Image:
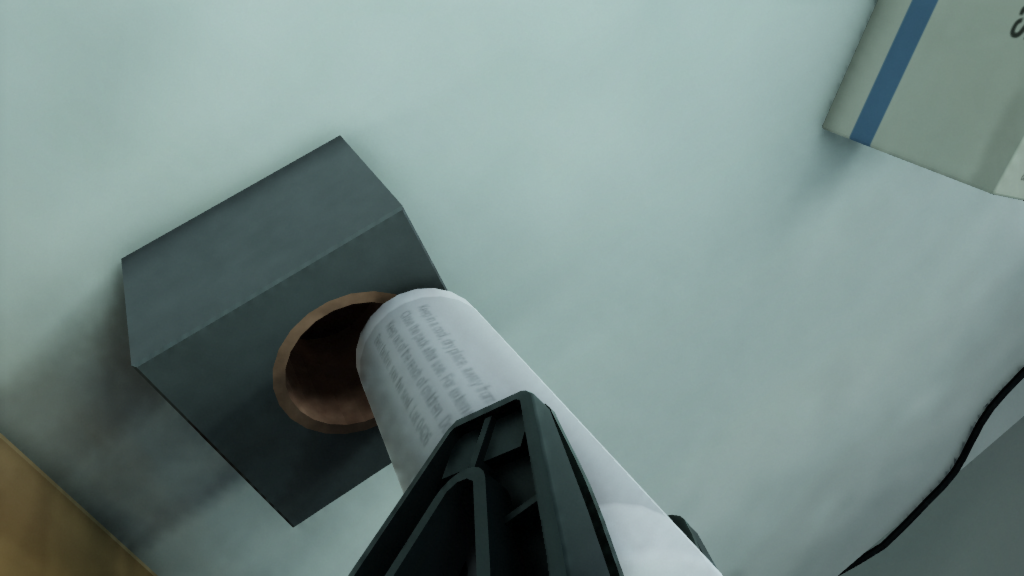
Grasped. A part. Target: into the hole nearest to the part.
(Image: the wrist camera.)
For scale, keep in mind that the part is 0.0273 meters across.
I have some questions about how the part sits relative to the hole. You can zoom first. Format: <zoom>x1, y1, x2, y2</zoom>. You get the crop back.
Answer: <zoom>230, 110, 610, 490</zoom>
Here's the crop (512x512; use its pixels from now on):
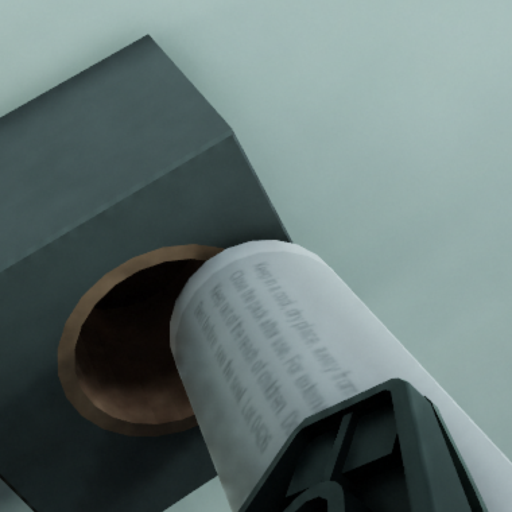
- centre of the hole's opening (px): (173, 344)
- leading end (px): (257, 320)
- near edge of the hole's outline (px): (129, 275)
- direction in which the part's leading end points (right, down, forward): [-0.34, -0.29, 0.90]
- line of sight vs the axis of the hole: 38°
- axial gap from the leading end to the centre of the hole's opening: 5.2 mm
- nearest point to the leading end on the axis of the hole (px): (183, 363)
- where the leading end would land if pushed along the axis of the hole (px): (245, 303)
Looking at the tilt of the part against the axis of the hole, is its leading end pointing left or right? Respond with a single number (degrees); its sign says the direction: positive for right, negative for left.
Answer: 2
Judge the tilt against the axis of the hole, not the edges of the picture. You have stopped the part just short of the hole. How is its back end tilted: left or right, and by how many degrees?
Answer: Left, 2°
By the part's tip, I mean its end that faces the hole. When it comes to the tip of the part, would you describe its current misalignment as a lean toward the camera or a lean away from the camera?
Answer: Away
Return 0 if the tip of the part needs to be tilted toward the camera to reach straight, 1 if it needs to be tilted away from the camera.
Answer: 0
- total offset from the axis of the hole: 12.7 mm
